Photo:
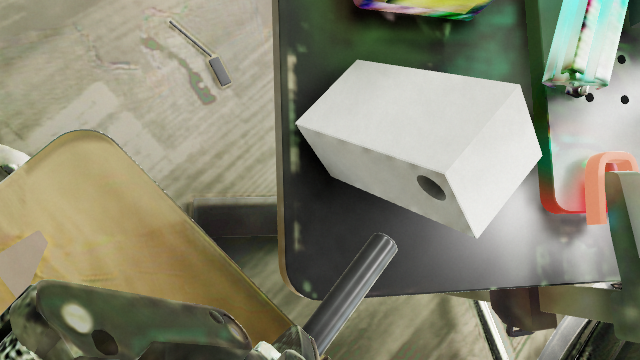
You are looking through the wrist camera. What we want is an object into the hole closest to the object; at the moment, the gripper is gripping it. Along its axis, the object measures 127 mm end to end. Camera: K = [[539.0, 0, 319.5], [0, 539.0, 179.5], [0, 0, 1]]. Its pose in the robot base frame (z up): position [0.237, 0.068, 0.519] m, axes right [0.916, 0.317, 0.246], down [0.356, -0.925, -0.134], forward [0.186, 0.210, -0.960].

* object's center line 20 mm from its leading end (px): (355, 282)
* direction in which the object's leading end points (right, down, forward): [0.59, -0.70, 0.40]
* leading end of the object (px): (386, 240)

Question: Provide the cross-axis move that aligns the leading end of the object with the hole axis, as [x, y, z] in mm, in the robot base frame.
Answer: [1.6, -0.7, -6.0]
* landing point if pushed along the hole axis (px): (435, 183)
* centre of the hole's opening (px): (431, 188)

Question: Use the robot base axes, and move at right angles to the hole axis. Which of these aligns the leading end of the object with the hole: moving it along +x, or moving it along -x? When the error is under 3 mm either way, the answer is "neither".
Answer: neither

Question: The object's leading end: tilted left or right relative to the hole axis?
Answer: left
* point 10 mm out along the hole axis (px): (415, 206)
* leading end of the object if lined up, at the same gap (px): (384, 243)

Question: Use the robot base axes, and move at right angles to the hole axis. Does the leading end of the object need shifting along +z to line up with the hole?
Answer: no
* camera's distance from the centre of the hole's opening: 21.5 cm

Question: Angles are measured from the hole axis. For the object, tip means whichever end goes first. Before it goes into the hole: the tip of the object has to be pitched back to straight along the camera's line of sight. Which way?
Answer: Toward the lens

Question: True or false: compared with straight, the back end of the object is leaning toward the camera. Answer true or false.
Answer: true
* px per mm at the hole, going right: 2.6

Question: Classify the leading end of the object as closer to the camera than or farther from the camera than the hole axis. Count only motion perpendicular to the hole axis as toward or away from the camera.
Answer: closer

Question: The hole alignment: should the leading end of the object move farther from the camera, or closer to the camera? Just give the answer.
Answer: farther
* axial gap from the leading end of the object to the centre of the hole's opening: 29 mm

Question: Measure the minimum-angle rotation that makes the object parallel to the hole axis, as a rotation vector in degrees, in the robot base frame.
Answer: [8, -3, -1]
